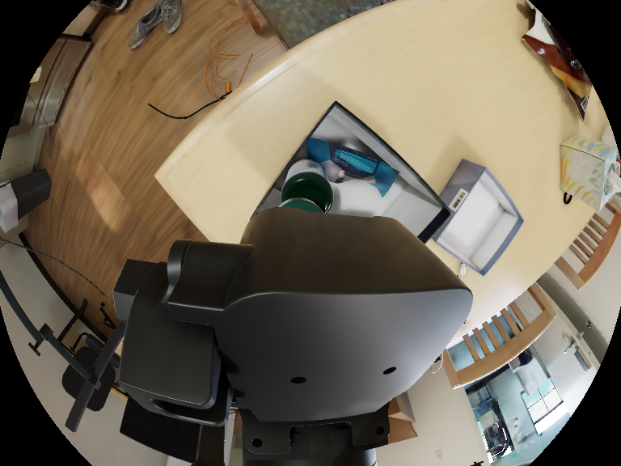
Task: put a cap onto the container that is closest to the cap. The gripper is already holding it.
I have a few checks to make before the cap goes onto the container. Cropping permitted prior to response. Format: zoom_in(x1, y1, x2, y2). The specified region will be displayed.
zoom_in(250, 170, 350, 270)
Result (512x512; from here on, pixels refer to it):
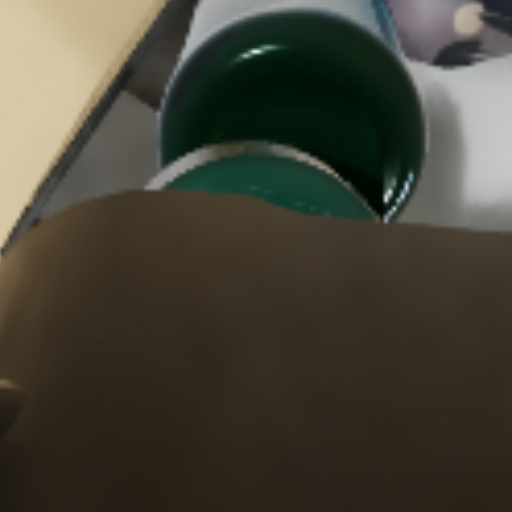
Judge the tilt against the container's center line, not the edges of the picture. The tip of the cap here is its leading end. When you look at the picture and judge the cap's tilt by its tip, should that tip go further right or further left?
The tip should go further right.
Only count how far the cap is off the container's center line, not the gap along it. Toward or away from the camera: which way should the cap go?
Toward the camera
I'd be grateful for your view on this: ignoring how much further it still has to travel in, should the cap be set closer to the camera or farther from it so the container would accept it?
closer
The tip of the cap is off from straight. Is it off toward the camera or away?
away
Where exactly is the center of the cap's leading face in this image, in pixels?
(245,271)
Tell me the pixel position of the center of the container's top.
(291,196)
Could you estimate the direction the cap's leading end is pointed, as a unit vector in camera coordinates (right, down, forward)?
[-0.13, -0.29, 0.95]
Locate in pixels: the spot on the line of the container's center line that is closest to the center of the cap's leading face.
(291,247)
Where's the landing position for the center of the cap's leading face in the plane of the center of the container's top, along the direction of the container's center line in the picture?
(250,218)
